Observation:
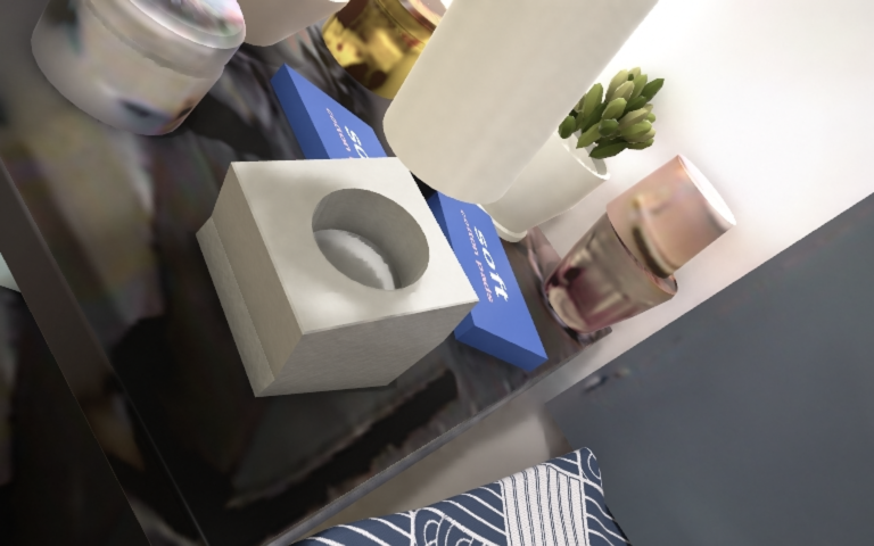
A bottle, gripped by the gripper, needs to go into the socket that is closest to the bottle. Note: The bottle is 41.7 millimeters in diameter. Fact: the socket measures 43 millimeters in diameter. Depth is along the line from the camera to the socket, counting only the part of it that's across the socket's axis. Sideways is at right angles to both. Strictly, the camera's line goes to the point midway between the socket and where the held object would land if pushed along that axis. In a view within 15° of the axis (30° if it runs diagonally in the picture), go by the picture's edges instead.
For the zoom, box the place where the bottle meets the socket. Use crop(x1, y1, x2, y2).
crop(230, 0, 660, 430)
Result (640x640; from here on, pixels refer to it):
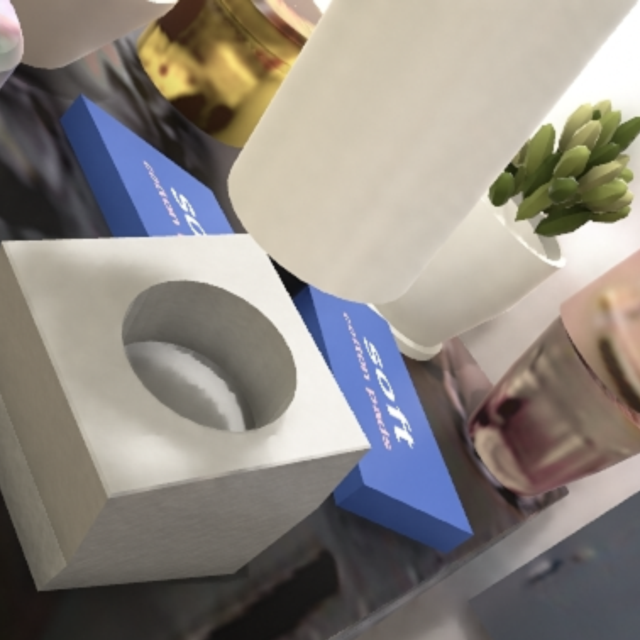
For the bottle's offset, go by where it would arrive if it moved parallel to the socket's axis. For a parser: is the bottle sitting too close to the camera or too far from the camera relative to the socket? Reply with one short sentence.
It is too close to the camera.
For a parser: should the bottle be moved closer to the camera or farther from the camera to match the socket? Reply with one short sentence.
It should be moved farther from the camera.
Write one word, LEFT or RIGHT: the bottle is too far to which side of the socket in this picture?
RIGHT
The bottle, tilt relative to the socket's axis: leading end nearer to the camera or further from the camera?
nearer
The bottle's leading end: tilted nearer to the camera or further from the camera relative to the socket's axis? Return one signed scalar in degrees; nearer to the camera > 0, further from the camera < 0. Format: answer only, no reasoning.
6
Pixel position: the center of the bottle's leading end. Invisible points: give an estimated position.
[322, 225]
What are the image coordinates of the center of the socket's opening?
[212, 352]
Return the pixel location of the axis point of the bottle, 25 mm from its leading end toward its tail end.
[391, 126]
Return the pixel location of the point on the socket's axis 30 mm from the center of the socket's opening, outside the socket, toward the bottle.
[266, 266]
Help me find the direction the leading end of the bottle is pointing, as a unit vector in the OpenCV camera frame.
[-0.49, 0.62, 0.61]
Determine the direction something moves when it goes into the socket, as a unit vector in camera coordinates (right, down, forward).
[-0.44, 0.57, 0.69]
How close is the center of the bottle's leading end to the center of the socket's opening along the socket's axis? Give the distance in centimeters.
4.8 cm
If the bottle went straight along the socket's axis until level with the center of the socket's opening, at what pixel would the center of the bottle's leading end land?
[227, 369]
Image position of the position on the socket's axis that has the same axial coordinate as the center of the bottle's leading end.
[304, 206]
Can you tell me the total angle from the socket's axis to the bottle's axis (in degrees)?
6
